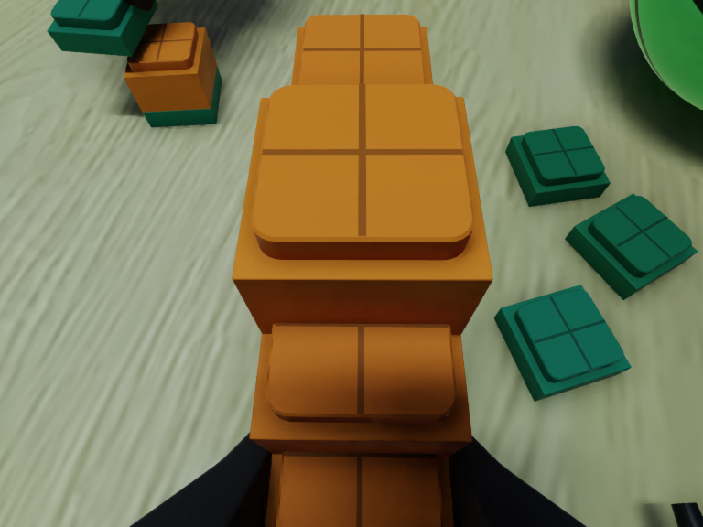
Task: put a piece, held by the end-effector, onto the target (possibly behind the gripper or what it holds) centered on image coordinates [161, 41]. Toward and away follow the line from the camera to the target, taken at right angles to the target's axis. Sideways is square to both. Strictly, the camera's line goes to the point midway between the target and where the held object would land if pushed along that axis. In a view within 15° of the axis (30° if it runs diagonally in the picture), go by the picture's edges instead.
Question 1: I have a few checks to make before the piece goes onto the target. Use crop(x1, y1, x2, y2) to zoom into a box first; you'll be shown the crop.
crop(0, 0, 270, 270)
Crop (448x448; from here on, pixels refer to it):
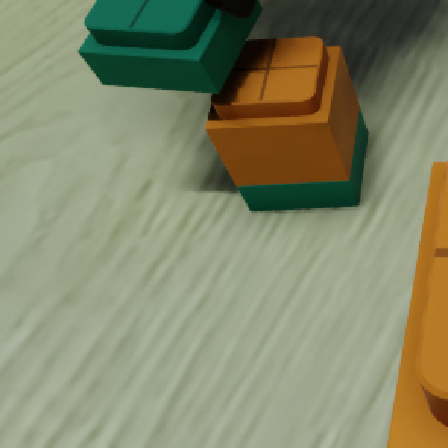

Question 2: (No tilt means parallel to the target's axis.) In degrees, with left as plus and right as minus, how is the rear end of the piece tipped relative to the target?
+4°

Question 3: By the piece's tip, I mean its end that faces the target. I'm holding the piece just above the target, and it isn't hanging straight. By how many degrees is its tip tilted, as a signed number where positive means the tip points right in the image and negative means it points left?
4°

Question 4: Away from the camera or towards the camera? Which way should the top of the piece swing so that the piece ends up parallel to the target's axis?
Away

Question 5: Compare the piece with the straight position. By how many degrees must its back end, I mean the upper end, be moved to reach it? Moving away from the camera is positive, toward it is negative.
+3°

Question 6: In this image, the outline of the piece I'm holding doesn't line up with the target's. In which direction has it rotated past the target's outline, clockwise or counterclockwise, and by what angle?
Clockwise, 13°.

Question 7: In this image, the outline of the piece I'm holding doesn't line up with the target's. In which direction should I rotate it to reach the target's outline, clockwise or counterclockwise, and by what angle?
Counterclockwise, 13°.

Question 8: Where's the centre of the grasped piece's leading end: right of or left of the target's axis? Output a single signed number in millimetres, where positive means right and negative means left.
-17

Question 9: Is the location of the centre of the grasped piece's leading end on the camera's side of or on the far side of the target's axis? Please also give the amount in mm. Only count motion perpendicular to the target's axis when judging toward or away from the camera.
Far side, 11 mm

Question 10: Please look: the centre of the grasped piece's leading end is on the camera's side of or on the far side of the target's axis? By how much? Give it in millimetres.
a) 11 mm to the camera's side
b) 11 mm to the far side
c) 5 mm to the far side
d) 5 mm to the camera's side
b

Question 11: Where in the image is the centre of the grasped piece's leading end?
(184,46)

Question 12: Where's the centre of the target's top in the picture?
(268,68)

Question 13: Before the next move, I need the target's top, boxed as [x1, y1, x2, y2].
[206, 34, 325, 104]

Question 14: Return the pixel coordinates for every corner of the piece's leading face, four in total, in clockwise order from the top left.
(153,1), (263,8), (219,94), (102,85)

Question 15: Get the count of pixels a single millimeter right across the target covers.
3.9

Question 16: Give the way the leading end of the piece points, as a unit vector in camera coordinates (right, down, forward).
[0.05, 0.42, 0.91]

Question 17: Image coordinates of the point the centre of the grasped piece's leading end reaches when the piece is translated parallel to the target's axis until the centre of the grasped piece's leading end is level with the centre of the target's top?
(194,64)

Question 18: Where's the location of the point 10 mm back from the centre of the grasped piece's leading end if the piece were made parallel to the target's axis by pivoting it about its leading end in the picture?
(164,7)
